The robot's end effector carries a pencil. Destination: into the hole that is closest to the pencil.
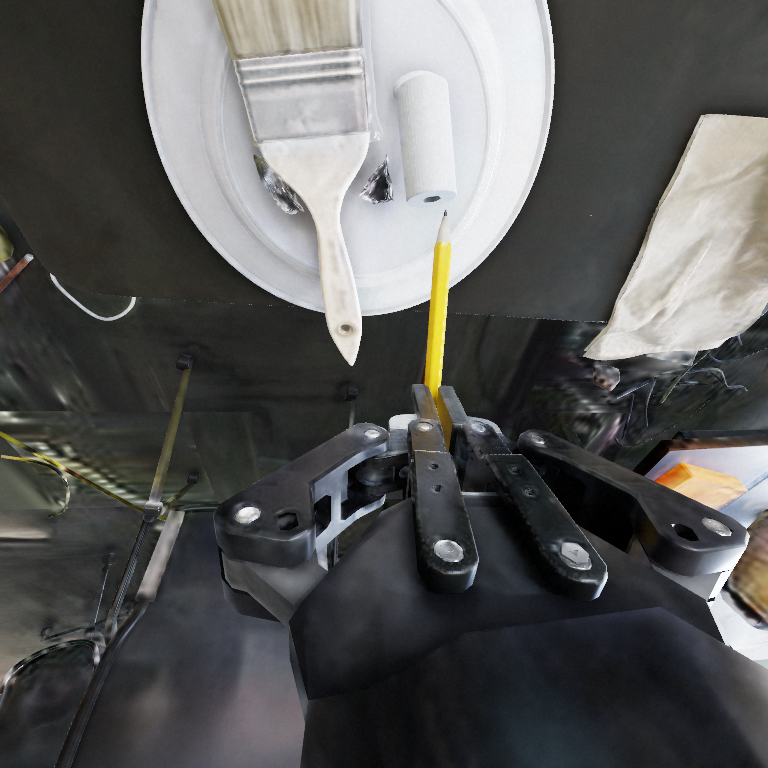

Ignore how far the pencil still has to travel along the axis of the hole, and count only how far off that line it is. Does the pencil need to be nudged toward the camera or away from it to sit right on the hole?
Away from it
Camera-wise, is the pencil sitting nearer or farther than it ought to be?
nearer
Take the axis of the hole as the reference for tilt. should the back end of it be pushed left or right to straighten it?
right
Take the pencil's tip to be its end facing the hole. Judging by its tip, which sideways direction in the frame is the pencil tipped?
Right
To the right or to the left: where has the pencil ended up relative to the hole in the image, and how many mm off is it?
To the right, 6 mm
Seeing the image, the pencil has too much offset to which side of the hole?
The right
